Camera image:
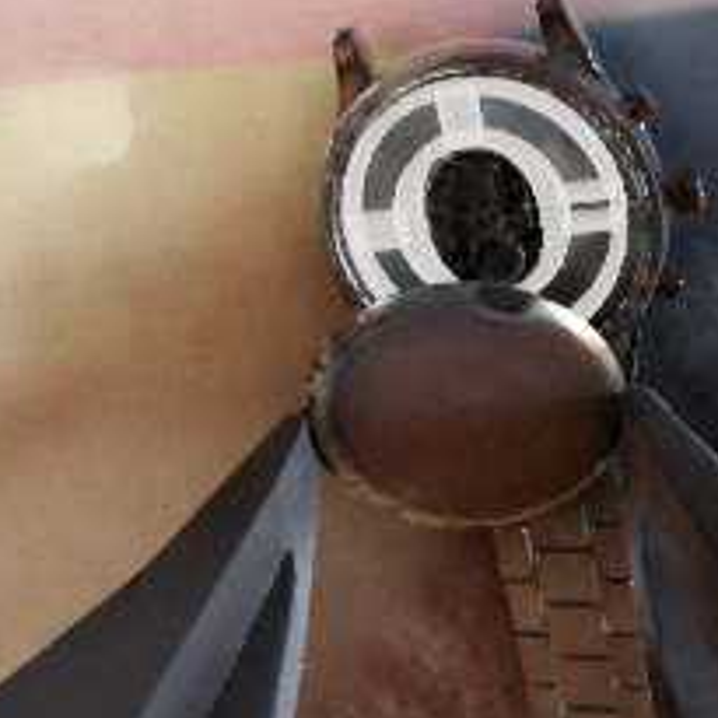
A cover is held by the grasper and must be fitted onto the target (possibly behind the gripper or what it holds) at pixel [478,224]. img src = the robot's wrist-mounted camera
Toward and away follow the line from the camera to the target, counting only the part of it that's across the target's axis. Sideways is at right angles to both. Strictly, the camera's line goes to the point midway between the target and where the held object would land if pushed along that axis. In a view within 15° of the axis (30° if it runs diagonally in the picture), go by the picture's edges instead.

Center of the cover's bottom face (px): [464, 406]
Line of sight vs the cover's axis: 46°
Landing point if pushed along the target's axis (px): [474, 378]
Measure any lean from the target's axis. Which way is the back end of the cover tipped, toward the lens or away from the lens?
Away from the lens
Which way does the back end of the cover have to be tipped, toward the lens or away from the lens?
Toward the lens
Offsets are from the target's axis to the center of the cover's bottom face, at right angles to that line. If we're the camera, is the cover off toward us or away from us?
away from us
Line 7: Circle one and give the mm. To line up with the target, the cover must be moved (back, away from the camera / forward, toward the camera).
Forward, toward the camera, 19.9 mm
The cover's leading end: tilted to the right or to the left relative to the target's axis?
Left
